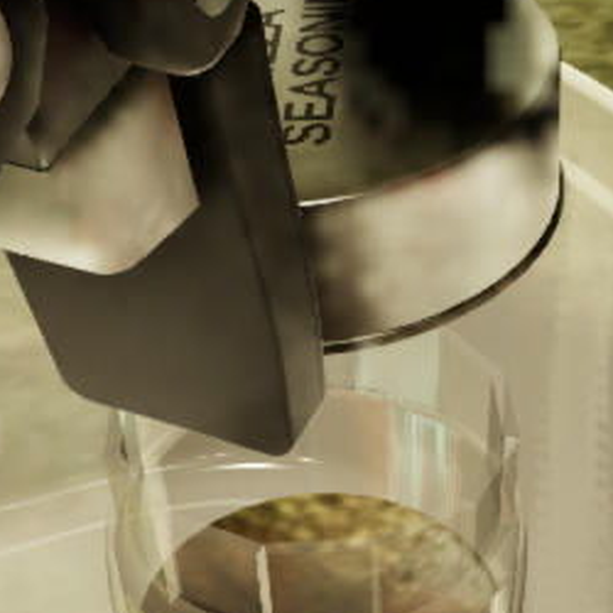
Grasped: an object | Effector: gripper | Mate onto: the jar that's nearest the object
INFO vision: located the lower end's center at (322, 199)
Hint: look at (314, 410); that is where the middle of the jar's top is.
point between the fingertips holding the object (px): (325, 230)
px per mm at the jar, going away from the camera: 6.7
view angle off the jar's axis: 53°
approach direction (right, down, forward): [-0.04, 0.73, 0.68]
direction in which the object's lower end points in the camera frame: [0.06, 0.64, 0.77]
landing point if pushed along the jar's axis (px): (326, 323)
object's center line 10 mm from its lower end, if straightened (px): (319, 94)
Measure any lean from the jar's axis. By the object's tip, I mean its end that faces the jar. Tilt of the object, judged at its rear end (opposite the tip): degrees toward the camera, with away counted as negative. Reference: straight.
7°
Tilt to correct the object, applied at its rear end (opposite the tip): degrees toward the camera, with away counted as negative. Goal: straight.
-7°
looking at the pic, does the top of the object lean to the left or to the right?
left
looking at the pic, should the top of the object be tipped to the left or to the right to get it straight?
right
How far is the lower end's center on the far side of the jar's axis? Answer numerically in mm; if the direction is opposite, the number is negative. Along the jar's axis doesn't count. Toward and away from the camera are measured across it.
14
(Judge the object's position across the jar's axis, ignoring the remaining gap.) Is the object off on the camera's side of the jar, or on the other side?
the other side
